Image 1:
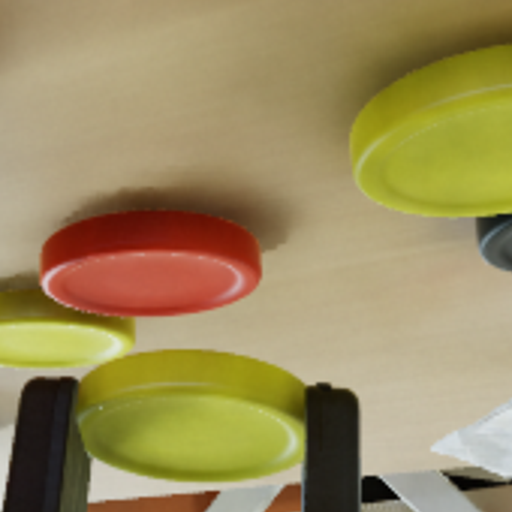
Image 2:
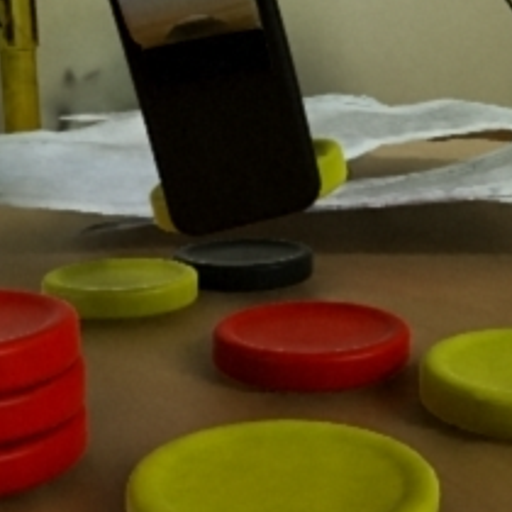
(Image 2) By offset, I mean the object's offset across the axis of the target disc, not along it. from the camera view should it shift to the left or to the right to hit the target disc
to the right
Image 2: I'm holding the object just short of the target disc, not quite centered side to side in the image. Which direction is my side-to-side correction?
Rightward.
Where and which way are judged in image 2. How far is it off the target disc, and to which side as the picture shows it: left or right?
9.1 mm to the left
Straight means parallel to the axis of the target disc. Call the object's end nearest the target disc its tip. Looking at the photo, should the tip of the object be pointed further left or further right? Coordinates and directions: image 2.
It should be pointed further left.
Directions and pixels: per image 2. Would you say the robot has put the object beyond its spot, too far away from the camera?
Yes
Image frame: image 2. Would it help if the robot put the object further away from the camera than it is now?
No
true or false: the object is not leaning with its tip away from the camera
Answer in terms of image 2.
false
